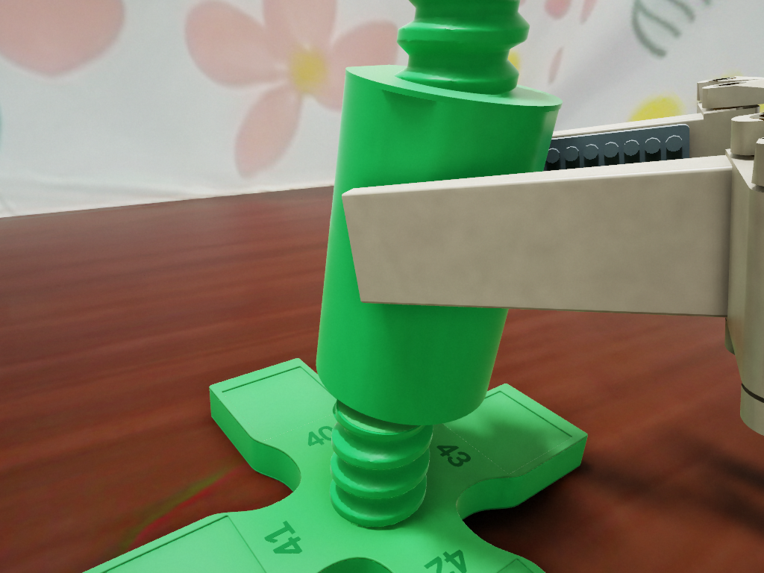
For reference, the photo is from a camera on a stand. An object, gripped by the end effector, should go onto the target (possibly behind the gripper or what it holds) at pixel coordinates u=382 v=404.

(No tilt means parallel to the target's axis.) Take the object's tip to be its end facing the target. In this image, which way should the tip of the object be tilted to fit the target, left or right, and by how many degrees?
Right, 4 degrees
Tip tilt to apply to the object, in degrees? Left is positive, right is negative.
-4°
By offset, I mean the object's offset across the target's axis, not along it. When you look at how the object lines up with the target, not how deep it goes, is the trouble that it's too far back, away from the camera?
Yes
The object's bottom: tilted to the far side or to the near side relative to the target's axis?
far side
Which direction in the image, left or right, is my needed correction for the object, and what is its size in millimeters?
Left, 4 mm
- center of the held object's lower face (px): (402, 368)
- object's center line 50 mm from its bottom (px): (438, 168)
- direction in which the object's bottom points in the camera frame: [-0.13, 0.89, 0.44]
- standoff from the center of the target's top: 3 mm
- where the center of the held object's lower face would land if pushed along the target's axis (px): (401, 378)
